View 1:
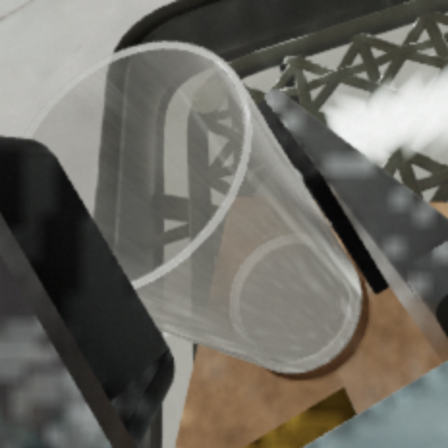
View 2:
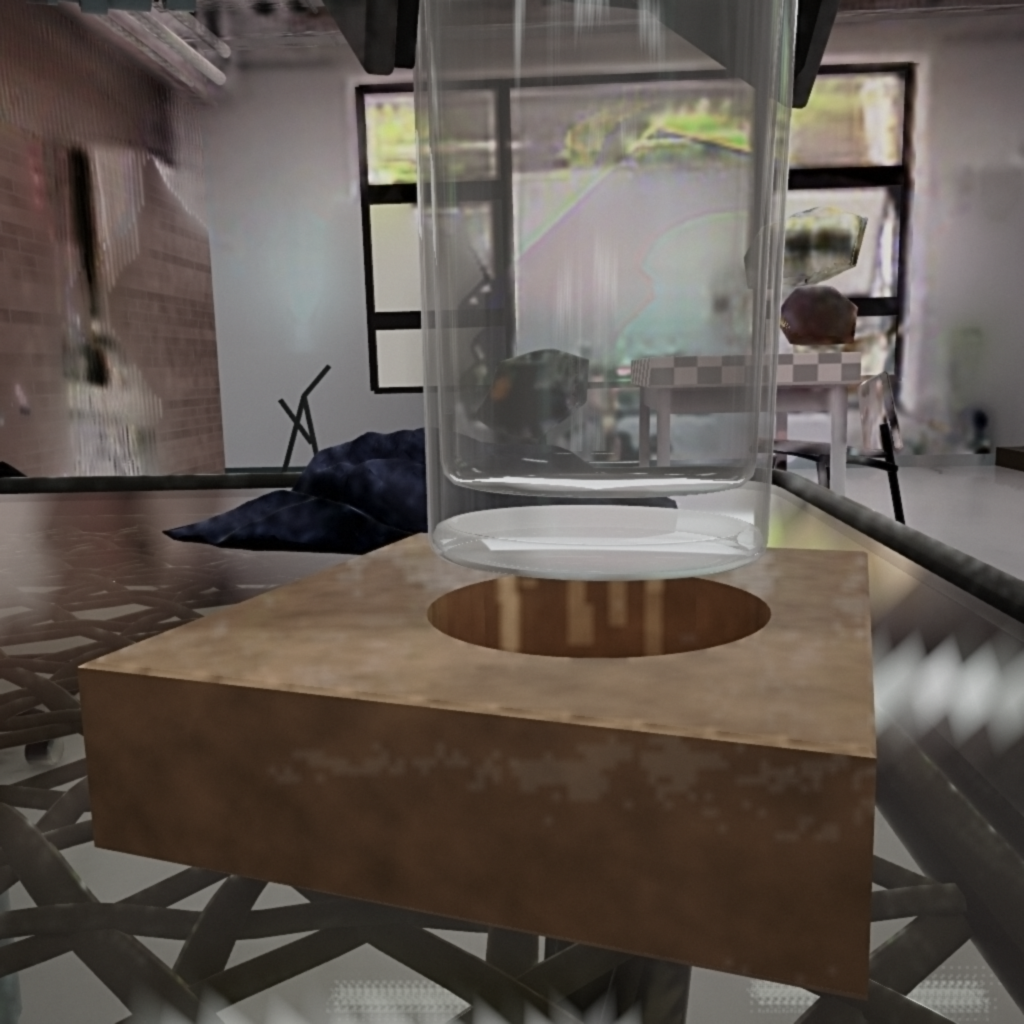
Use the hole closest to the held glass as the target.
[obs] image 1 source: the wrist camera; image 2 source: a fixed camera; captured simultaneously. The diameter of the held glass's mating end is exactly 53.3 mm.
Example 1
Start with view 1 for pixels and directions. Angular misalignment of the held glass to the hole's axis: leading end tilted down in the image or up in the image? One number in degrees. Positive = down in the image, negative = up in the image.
-2

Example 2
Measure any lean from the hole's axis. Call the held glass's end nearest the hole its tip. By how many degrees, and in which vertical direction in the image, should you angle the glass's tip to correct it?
2° down

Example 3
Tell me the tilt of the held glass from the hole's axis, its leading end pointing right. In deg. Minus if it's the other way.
+1

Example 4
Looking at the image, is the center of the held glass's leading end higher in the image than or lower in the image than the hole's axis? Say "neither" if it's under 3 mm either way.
neither
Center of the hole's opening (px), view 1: (300, 306)
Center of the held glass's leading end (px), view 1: (294, 300)
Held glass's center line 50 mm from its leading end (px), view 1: (247, 261)
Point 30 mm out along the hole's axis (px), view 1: (277, 283)
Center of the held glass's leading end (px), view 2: (595, 552)
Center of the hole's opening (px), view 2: (596, 606)
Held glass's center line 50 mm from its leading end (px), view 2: (598, 228)
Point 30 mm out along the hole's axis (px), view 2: (594, 418)
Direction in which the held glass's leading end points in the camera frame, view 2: [0.00, 0.99, 0.12]
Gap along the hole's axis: 9 mm
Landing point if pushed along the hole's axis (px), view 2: (595, 606)
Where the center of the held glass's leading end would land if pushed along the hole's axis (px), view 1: (300, 306)
